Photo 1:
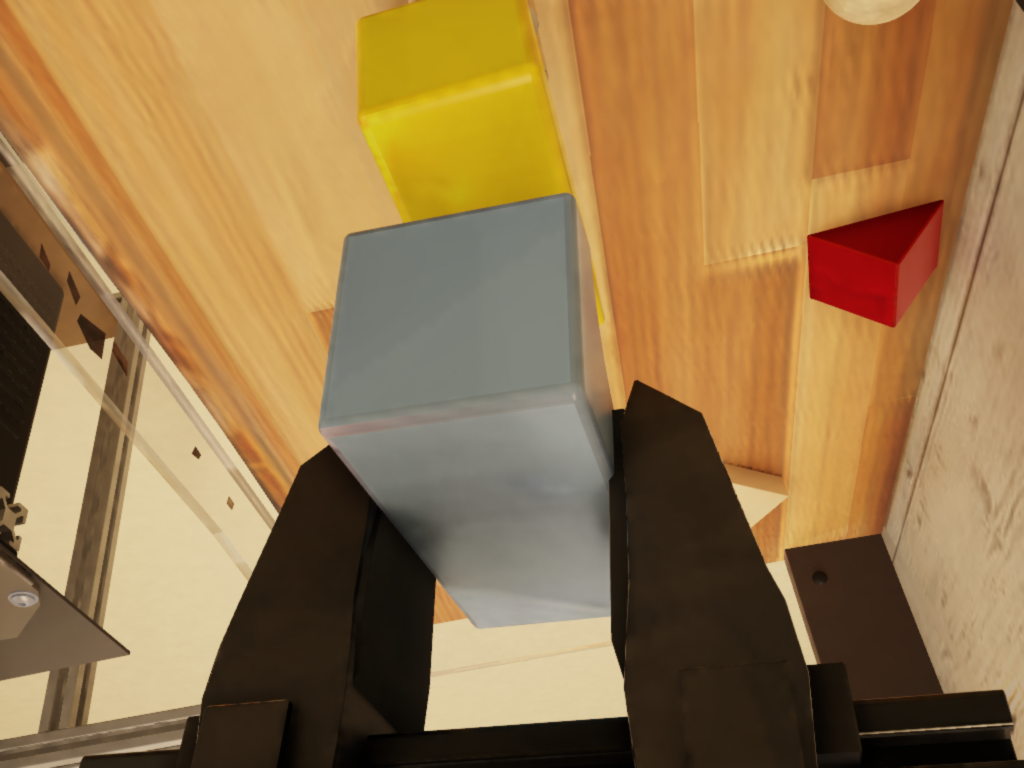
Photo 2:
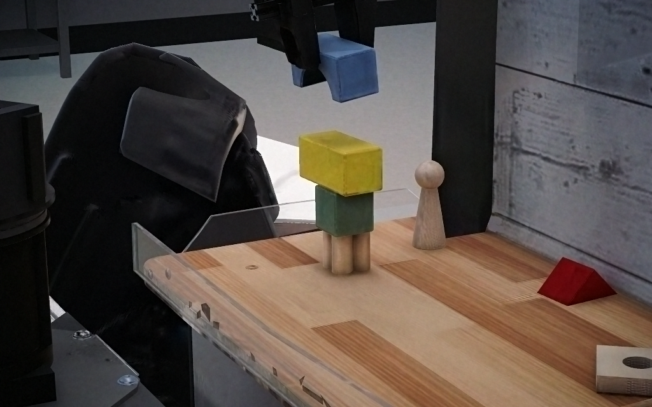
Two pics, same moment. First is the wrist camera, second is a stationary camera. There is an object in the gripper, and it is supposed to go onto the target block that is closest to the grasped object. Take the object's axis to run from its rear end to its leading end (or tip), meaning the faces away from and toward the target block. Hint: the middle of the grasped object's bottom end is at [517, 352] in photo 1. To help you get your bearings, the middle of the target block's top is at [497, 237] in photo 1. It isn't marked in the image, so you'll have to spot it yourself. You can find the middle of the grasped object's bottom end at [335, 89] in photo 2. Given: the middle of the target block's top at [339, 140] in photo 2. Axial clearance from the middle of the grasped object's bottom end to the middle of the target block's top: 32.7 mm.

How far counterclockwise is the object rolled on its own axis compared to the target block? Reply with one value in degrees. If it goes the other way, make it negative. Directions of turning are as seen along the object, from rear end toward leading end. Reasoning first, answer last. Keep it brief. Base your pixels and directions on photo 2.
Across its leading end, its midline runs from [316, 94] to [354, 83]
Matched to the target block, that would run from [315, 94] to [354, 83]
So it's rolled about 1° counterclockwise
Answer: 1
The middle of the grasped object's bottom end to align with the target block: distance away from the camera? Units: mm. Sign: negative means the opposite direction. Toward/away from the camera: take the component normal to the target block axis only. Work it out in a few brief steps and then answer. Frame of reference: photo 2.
Photo 2: leading end at [335, 89], target block at [339, 140]
Photo 1: leading end at [517, 352], target block at [497, 237]
Let g be the gap along the axis, d the offset away from photo 2's camera, and s the offset to the right in photo 2
s ≈ -2.3 mm
In photo 2 it looks 33.5 mm out along the axis: 0.97 g + 0.23 d = 33.5
In photo 1 it looks 16.6 mm out along the axis: 0.68 g - 0.68 d + 0.27 s = 16.6
Solving: g = 32.8 mm, d = 7.4 mm
Answer: -7.4
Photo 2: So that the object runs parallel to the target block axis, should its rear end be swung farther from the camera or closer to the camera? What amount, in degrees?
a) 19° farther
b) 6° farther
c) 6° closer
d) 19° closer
b
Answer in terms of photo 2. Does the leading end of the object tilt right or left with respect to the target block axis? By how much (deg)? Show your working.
Leading end at [335, 89]
20 mm back along its center line: [332, 59]
If it were straight, that would be at [335, 58]
The difference has a component of 2.7 px left
At about 1.56 px/mm, that's 2.7 / 1.56 = 1.7 mm
Its rear end leans asin(1.7 / 20) = 5° that way, so its leading end points right
Answer: 5° right
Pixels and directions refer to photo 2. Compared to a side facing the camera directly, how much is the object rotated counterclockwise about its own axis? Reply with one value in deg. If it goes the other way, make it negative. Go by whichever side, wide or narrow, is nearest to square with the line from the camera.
30
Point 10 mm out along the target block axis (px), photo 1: [503, 279]
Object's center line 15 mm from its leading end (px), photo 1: [517, 441]
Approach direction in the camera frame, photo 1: [-0.11, -0.77, 0.62]
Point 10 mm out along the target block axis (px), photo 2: [339, 125]
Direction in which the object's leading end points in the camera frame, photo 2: [0.10, 0.93, 0.36]
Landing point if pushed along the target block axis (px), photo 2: [336, 138]
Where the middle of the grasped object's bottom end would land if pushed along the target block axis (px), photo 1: [495, 203]
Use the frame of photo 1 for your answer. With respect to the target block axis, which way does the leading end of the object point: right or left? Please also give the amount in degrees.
7° right
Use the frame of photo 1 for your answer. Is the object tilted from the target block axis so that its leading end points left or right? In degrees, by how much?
7° right
